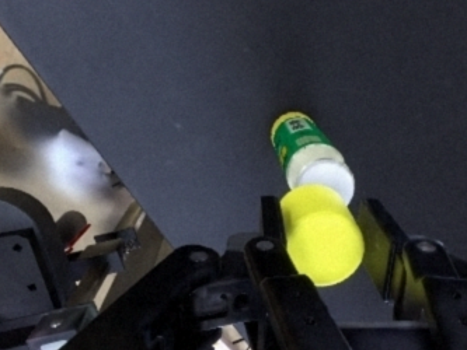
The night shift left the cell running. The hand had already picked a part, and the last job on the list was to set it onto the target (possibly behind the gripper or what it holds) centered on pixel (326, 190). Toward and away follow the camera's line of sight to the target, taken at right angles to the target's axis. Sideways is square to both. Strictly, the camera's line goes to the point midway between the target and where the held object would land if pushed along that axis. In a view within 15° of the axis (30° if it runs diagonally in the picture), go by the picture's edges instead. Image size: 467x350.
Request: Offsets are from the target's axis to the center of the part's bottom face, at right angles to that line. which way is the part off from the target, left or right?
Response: left
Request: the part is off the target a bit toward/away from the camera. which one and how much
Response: away, 4 mm
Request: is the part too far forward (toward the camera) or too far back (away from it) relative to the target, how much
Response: too far back, 4 mm
